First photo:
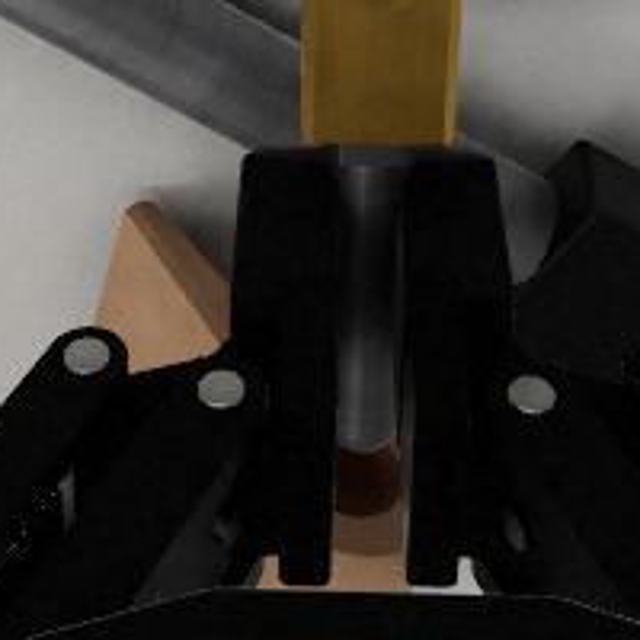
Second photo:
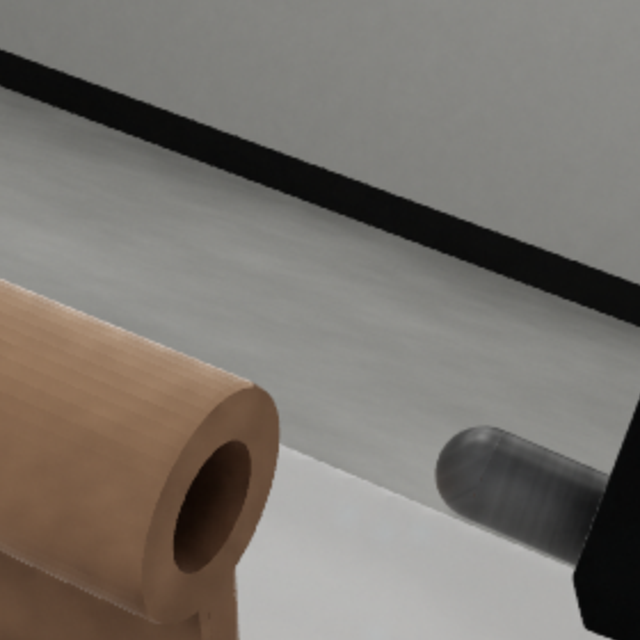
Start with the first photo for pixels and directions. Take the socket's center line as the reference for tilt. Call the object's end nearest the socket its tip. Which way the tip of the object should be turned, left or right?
It should be turned to the left.
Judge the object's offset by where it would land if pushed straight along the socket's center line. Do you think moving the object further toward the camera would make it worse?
Yes
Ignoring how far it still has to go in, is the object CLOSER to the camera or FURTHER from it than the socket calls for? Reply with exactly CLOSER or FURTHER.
CLOSER
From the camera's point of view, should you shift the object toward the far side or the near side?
The far side
